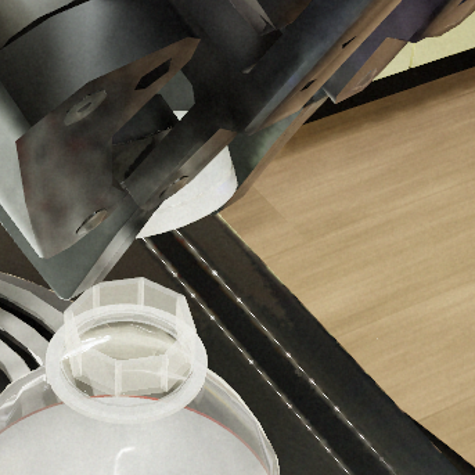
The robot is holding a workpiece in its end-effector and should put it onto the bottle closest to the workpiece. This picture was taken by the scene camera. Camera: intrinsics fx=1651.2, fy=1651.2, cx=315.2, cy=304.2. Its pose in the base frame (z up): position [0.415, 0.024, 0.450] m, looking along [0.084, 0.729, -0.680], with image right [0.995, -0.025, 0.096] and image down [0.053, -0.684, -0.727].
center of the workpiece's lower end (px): (155, 205)
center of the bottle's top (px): (130, 320)
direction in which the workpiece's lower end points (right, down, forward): [0.24, 0.88, 0.41]
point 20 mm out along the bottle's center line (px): (132, 233)
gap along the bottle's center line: 26.5 mm
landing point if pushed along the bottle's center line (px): (151, 321)
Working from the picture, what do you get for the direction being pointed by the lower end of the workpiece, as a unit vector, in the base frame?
[0.32, -0.31, -0.90]
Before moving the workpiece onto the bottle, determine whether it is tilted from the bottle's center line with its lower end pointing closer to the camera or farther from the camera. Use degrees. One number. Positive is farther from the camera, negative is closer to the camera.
-20
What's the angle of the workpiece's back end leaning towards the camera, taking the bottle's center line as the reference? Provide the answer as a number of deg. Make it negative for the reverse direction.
-20
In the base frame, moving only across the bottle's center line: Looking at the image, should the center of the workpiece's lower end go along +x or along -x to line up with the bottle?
-x
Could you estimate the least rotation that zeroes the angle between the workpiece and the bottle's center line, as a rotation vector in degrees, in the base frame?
[18, 19, 0]
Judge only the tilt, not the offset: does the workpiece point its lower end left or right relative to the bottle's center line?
right
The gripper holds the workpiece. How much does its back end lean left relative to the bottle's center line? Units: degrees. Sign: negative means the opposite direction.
18
